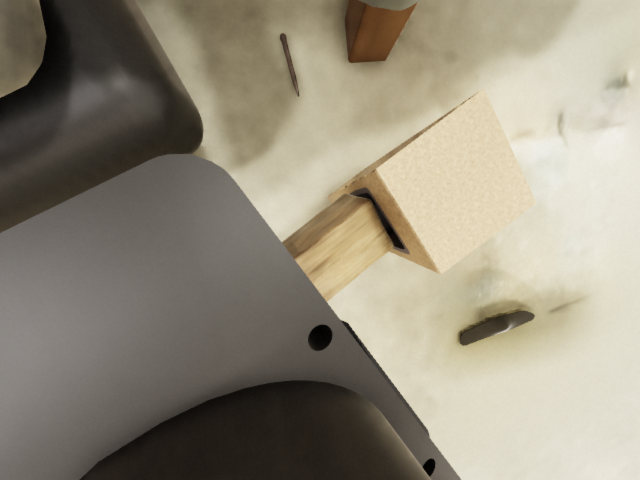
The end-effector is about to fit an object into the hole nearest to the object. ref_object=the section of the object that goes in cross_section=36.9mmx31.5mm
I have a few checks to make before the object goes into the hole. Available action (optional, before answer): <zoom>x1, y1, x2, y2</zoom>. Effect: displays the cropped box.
<zoom>260, 120, 430, 290</zoom>
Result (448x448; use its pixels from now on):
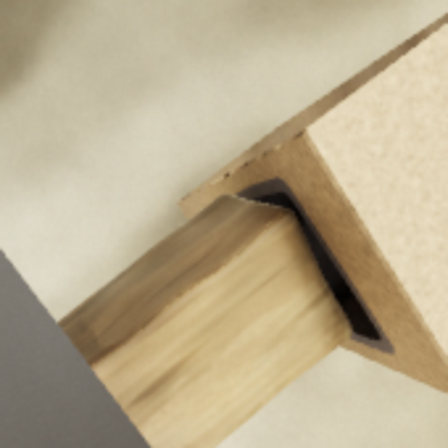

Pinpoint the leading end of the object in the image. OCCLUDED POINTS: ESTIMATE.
[289, 258]

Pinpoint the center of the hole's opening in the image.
[305, 265]

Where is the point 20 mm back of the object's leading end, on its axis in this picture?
[222, 311]

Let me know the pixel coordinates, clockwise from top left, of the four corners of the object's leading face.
[224, 187], [295, 205], [360, 335], [284, 293]

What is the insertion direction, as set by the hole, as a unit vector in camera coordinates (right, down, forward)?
[0.80, -0.60, 0.00]

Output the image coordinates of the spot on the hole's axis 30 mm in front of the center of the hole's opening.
[203, 342]

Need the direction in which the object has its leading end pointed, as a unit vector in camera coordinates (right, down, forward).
[0.78, -0.62, 0.05]

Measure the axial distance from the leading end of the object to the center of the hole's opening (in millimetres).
2.2

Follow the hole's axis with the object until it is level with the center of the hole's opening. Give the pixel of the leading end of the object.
[296, 252]

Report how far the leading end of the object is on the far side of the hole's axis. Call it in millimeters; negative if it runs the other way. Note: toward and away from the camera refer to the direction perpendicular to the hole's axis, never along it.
-1.2

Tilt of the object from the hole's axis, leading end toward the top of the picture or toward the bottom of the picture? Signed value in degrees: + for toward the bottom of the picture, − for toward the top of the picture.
-1.9

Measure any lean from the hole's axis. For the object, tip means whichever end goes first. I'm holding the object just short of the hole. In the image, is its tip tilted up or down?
Up

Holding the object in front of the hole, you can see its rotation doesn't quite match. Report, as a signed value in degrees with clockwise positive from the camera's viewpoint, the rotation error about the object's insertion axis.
+17.6 degrees

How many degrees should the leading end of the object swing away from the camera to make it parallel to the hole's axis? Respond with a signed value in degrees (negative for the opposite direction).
-2.7

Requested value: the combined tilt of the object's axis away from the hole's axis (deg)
3.3
